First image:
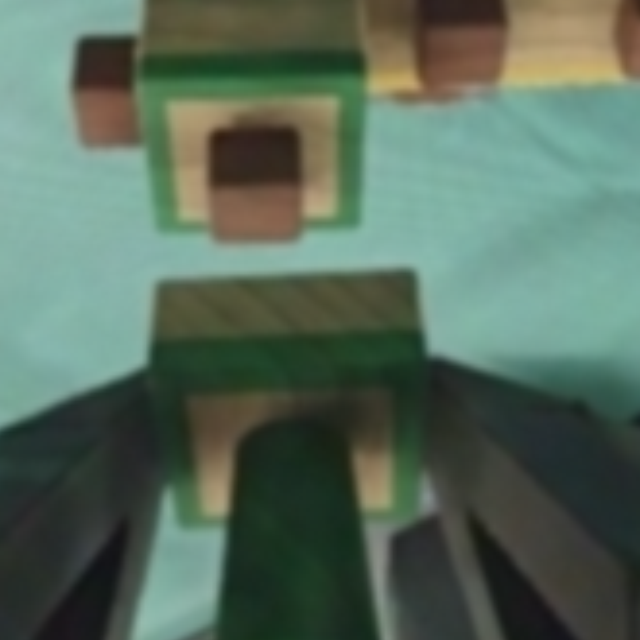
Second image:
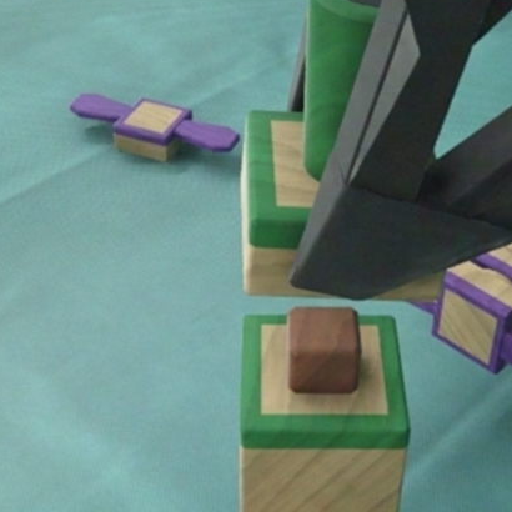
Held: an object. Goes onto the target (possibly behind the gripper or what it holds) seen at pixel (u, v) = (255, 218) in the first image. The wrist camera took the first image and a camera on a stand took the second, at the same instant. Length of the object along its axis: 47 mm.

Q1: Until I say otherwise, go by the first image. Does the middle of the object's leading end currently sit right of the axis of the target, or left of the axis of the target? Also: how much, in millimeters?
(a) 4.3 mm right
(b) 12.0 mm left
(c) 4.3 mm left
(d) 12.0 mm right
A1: a
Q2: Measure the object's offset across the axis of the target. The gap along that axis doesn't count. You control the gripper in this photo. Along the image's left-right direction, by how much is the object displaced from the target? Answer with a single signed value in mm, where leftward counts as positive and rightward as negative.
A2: -4.3 mm
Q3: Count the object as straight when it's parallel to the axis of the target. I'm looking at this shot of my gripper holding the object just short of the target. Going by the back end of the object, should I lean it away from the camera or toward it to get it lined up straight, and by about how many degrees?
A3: Away from the camera, 4.3°
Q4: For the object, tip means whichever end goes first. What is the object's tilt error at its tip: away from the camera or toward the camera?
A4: The tip is off by 4.3° away from the camera.
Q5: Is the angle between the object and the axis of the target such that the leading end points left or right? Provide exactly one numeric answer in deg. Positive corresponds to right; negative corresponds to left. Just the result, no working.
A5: 0.2
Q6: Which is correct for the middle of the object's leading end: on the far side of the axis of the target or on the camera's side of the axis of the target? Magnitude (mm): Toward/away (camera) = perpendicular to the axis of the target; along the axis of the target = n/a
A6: 0.3 mm to the camera's side
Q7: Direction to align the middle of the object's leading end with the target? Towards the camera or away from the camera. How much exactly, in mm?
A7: 0.3 mm away
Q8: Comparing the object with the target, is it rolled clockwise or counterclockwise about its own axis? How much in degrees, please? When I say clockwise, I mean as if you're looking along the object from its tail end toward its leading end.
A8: 1.6° counterclockwise
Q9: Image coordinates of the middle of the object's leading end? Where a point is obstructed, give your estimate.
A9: [290, 356]
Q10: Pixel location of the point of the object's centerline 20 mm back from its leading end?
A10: [293, 483]
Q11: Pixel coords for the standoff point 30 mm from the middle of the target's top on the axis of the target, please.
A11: [256, 394]
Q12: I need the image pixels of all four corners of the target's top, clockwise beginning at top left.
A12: [206, 187], [301, 184], [301, 248], [212, 251]
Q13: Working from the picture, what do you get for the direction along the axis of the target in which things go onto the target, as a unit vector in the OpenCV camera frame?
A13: [-0.01, -0.80, 0.60]
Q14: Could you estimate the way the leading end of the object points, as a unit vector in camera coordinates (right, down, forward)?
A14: [0.00, -0.75, 0.66]
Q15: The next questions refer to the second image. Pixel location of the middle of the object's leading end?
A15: [334, 240]
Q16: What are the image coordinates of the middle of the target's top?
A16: [324, 325]
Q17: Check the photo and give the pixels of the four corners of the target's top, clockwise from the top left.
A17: [289, 302], [356, 302], [361, 350], [291, 350]
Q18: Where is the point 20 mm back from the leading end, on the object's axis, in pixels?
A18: [349, 142]
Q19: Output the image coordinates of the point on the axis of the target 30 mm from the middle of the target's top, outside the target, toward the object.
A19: [332, 198]
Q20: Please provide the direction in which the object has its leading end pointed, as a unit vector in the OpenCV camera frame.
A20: [-0.10, 0.79, 0.61]
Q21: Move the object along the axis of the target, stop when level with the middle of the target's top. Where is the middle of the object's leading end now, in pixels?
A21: [327, 342]
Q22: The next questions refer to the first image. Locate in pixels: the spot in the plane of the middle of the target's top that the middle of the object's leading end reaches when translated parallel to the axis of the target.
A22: [286, 216]
